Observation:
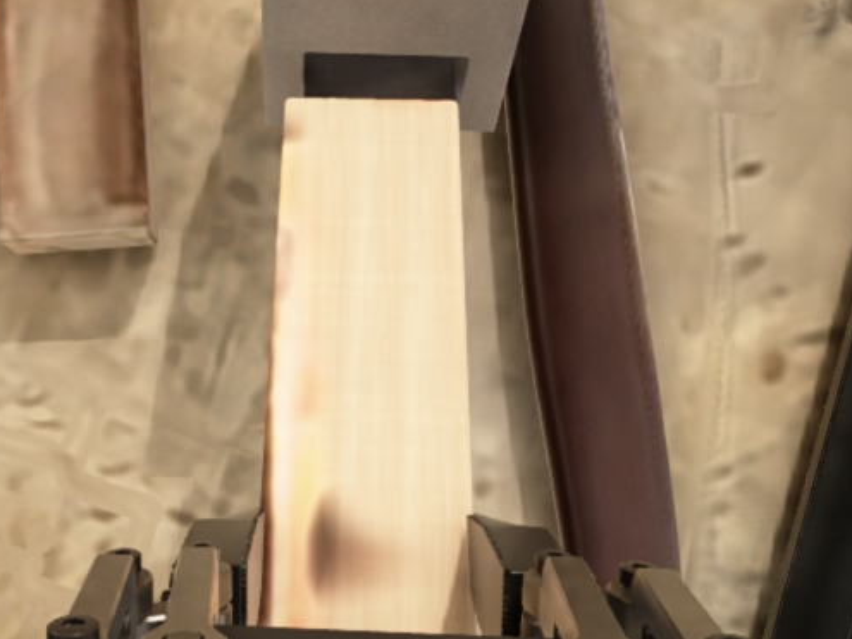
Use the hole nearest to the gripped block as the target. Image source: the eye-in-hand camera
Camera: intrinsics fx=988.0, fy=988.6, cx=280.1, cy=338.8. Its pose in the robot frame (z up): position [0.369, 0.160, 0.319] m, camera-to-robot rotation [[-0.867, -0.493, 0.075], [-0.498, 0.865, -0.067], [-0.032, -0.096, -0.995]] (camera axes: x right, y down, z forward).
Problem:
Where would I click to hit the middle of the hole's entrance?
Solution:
[382, 84]
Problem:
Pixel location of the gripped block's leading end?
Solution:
[369, 125]
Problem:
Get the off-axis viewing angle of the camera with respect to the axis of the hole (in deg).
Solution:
46 degrees
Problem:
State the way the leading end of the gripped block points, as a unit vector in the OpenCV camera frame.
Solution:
[0.05, -0.89, 0.45]
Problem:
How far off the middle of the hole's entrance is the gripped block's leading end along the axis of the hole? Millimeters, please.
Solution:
19.7 mm
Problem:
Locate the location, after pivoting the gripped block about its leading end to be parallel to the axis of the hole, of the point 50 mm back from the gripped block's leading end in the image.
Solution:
[368, 271]
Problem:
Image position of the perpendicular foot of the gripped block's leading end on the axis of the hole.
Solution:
[382, 135]
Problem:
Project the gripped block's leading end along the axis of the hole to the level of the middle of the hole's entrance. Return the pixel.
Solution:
[369, 74]
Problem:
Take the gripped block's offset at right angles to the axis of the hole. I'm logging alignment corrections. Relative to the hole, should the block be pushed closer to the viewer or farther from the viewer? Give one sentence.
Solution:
It should be pushed farther from the viewer.
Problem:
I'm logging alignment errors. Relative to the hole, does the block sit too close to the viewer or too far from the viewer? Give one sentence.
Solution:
It sits too close to the viewer.
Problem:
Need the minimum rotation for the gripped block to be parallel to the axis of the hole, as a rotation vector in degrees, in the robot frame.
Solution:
[3, 1, 0]
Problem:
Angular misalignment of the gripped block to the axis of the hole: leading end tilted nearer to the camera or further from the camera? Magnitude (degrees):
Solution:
nearer, 3 degrees
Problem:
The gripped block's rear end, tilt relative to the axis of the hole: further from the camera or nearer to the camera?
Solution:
further
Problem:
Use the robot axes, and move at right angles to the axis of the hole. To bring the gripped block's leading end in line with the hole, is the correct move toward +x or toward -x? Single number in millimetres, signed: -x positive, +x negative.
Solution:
4.4
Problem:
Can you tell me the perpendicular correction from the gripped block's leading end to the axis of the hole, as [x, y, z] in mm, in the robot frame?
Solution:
[-4.4, -0.4, -3.8]
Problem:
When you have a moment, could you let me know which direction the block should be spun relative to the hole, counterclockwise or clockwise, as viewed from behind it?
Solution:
Clockwise
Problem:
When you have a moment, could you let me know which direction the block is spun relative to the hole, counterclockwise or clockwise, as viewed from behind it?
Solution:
Counterclockwise
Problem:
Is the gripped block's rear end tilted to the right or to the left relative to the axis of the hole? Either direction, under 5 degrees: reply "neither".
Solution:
neither
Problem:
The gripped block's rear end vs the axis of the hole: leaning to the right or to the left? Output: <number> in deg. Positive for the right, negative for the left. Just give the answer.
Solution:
0
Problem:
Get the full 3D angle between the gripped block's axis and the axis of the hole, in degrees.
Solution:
3 degrees
